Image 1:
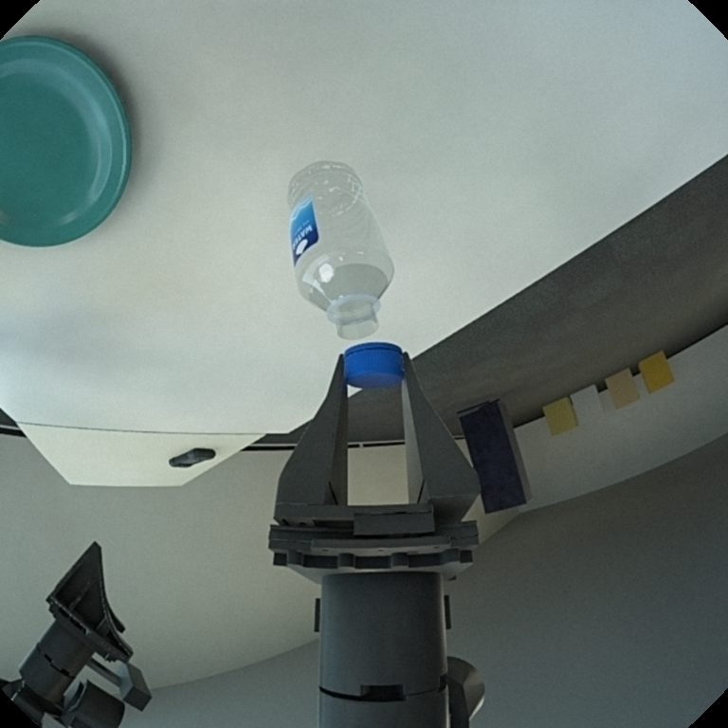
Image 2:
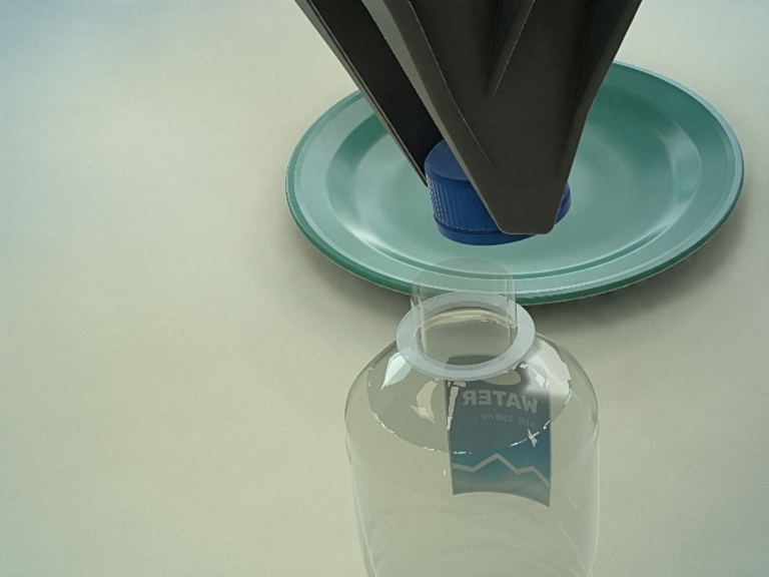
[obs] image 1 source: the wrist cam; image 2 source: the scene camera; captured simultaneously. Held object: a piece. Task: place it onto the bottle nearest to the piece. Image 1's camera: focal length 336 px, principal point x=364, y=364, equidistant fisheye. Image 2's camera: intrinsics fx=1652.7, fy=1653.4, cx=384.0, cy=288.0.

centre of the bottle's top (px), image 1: x=358, y=329
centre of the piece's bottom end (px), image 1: x=372, y=353
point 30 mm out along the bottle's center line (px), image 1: x=370, y=378
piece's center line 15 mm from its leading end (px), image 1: x=374, y=381
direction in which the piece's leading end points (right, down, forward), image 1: [-0.05, -0.94, 0.33]
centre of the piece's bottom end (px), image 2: x=503, y=211
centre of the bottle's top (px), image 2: x=462, y=289
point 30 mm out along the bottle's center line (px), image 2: x=455, y=177
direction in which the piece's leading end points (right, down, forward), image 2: [0.21, 0.85, 0.49]
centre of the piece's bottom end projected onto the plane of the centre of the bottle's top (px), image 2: x=506, y=284
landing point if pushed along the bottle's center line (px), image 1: x=364, y=320
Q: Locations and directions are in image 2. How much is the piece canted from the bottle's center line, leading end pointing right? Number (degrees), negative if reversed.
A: 7
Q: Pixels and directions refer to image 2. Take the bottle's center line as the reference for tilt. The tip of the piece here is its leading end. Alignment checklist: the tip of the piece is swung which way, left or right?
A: right
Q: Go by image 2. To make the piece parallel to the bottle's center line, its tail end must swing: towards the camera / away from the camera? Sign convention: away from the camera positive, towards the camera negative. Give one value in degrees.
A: -7
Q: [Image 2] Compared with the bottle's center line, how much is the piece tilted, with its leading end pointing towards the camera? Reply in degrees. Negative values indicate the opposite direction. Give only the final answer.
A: 7
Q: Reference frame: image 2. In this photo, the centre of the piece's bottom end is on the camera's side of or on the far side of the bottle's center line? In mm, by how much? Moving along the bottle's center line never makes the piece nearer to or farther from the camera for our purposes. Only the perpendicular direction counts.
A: far side, 1.0 mm
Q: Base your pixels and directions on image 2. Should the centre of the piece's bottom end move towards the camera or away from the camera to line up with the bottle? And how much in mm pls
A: towards, 1.0 mm
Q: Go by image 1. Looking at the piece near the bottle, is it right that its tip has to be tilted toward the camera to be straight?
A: No
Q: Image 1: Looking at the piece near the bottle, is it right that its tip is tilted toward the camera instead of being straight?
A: Yes
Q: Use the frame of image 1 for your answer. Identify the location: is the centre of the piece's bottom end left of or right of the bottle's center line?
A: right
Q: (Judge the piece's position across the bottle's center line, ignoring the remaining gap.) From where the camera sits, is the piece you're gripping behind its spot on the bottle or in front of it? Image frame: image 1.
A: In front
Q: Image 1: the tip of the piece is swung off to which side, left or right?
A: right
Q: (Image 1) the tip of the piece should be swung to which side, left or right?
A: left
